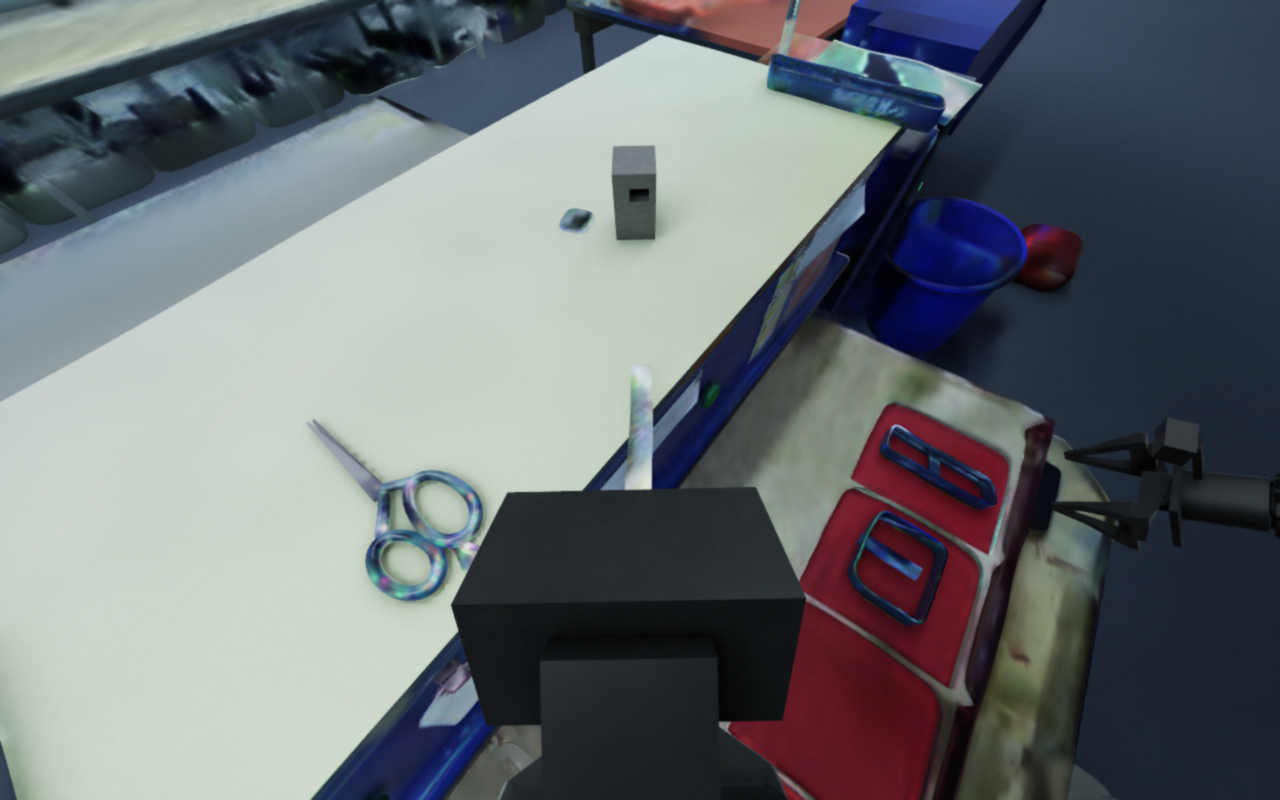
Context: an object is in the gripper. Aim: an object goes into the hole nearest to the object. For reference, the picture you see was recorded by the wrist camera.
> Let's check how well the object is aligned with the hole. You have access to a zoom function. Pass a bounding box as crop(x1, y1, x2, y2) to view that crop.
crop(400, 90, 790, 480)
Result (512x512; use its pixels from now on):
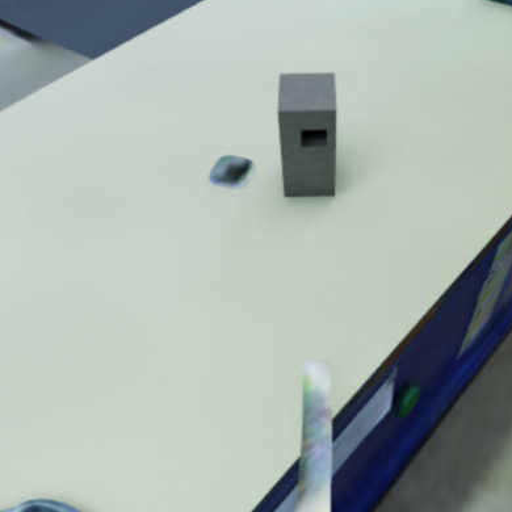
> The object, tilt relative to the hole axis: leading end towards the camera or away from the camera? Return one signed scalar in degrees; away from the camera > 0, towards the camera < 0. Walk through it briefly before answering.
Leading end at [315, 364]
50 mm back along its center line: [317, 427]
If it were straight, that would be at [316, 440]
The difference has a component of 10.7 px towards the camera
At about 0.91 px/mm, that's 10.7 / 0.91 = 11.8 mm
Its tail end leans asin(11.8 / 50) = 14° that way, so its leading end points away from the camera
Final answer: 14
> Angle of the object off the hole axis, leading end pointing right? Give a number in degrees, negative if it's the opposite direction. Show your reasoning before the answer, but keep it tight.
Leading end at [315, 364]
50 mm back along its center line: [317, 427]
If it were straight, that would be at [316, 440]
The difference has a component of 0.8 px right
At about 1.9 px/mm, that's 0.8 / 1.9 = 0.4 mm
Its tail end leans asin(0.4 / 50) = 0° that way
Final answer: 0
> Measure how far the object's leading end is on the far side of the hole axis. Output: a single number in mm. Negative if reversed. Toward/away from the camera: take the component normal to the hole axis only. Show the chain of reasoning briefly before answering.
Leading end at [315, 364], hole at [313, 138]
Gap along the axis ≈ 216.2 mm
Pushed straight in, it lands at [313, 144]
Its miss has a component of 6.5 px away from the camera
Scale that way ≈ 1.2 px/mm
Offset = 6.5 / 1.2 = 5.4 mm
Final answer: 5.4
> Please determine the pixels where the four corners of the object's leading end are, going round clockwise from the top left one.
[303, 358], [329, 360], [327, 370], [302, 369]
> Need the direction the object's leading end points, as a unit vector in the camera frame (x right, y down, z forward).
[-0.01, -0.71, 0.71]
